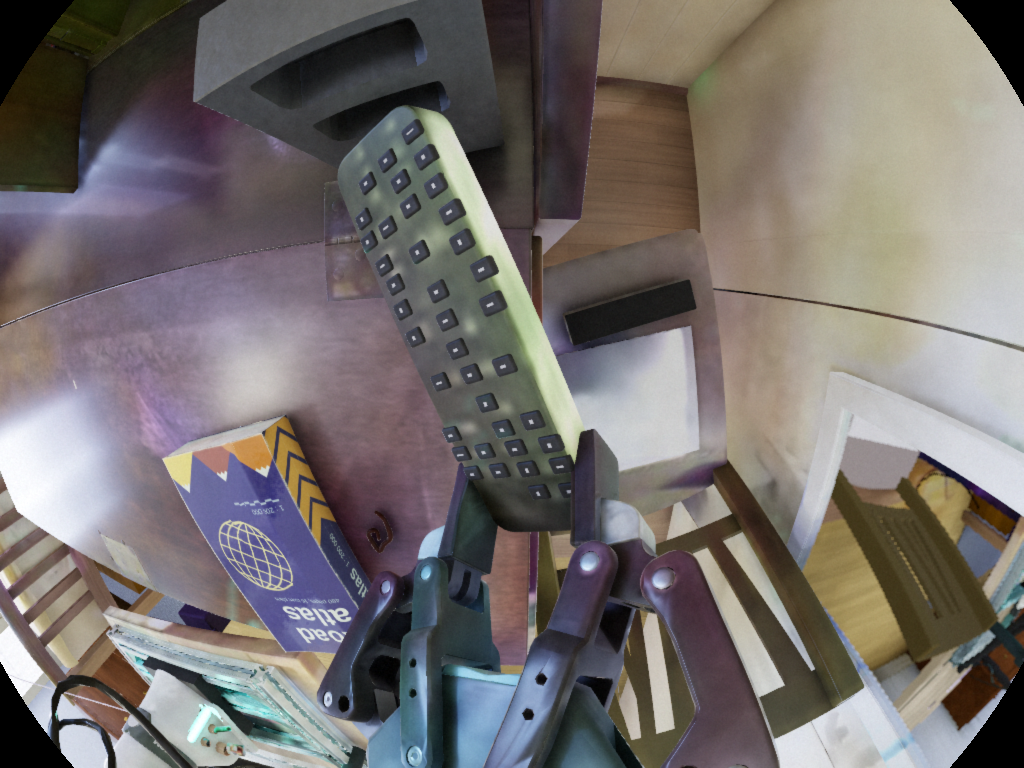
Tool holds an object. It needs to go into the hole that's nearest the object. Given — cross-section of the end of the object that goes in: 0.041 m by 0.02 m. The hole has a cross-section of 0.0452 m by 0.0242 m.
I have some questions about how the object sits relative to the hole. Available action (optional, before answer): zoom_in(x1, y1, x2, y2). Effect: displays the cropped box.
zoom_in(170, 20, 790, 640)
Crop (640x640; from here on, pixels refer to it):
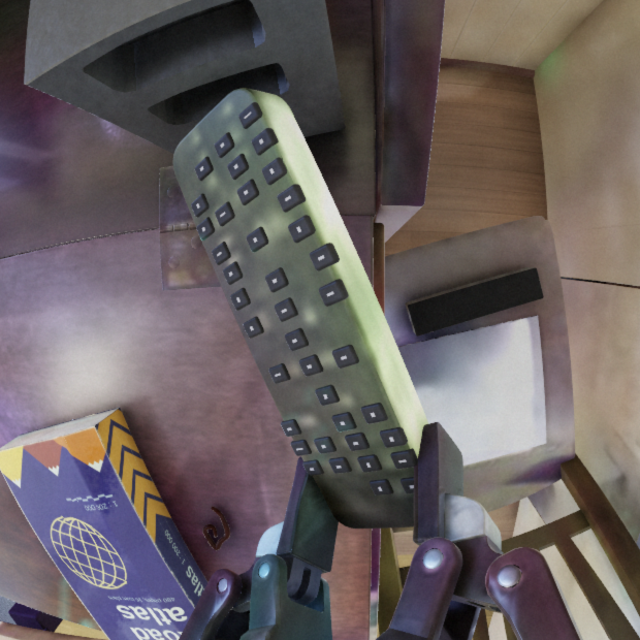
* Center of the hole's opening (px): (220, 96)
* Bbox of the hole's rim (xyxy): [143, 61, 292, 127]
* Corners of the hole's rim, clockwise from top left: (143, 107), (279, 61), (292, 91), (174, 127)
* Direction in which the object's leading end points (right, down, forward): [-0.40, -0.90, -0.18]
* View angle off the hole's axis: 63.3 degrees
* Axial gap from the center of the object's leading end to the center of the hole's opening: 10.0 mm
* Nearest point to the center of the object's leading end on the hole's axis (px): (224, 122)

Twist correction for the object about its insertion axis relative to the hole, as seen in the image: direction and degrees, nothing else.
clockwise 28.2°

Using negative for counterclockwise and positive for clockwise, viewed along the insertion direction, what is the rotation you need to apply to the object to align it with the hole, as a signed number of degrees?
+28.2°

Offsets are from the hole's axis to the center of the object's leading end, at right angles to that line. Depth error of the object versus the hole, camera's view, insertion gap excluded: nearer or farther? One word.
nearer

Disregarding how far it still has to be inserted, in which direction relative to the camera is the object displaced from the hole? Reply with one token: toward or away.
toward

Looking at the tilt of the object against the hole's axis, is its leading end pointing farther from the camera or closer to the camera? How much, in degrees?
6.2 degrees farther

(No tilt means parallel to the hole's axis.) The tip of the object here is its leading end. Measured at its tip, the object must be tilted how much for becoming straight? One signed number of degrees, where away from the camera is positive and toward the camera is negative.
-6.2°

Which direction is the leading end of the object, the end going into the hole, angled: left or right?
left

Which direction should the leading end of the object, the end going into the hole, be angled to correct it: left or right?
right
